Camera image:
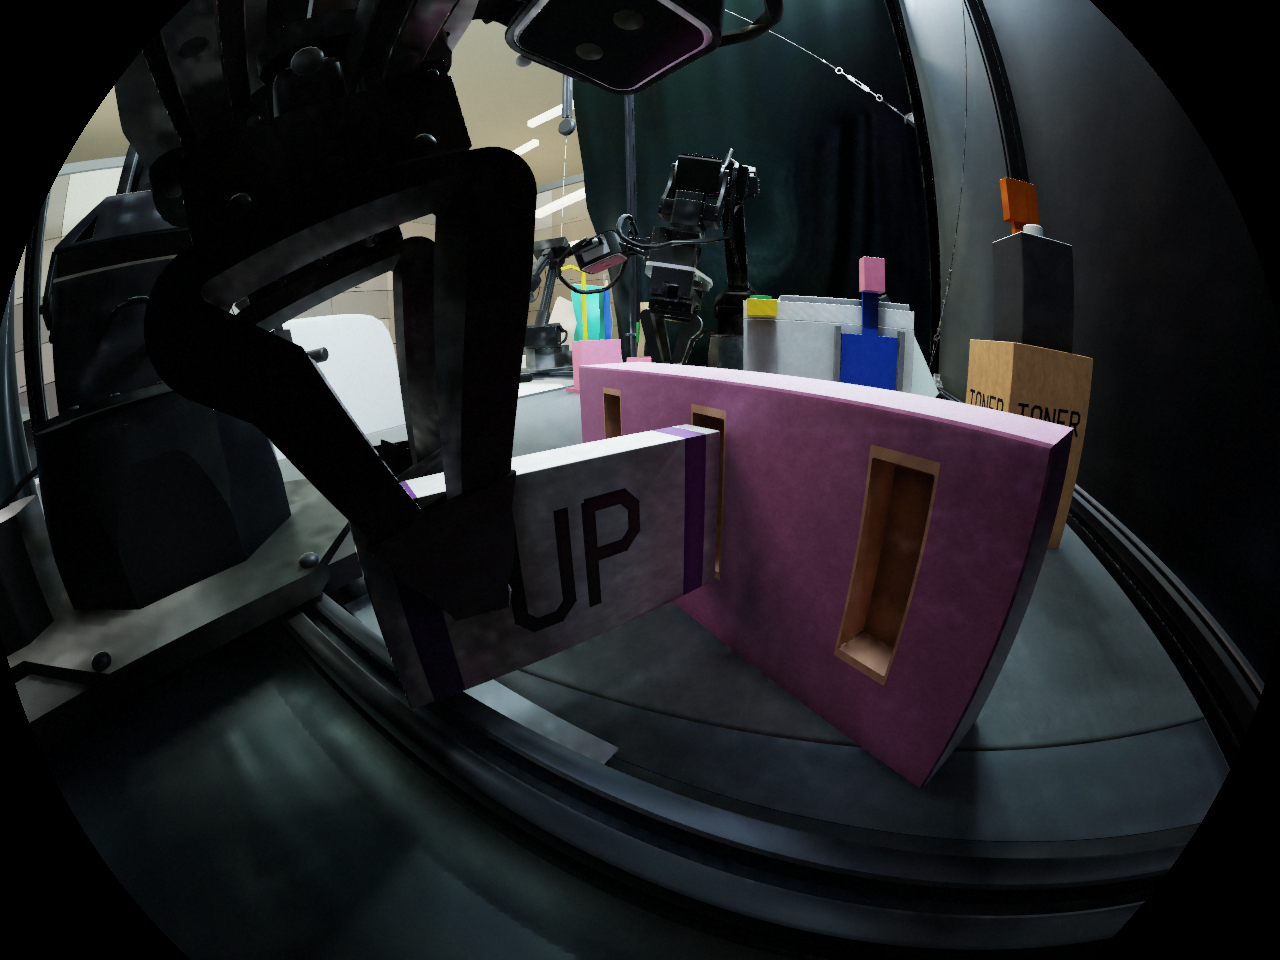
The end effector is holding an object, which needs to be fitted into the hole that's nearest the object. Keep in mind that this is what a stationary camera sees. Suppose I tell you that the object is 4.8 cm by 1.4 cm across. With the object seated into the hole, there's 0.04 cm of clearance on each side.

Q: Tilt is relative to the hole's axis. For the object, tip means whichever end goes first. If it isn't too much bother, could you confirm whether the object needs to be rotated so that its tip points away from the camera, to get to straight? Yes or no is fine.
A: No
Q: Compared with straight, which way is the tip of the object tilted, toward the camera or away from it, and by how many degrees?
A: Away from the camera, 8°
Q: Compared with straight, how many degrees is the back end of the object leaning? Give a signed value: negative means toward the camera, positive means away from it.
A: -8°
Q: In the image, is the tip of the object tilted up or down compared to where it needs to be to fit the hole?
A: up
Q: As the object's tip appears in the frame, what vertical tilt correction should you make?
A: Tip tilted down
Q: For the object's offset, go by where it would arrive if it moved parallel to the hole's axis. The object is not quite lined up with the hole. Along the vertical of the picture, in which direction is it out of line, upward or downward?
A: Downward
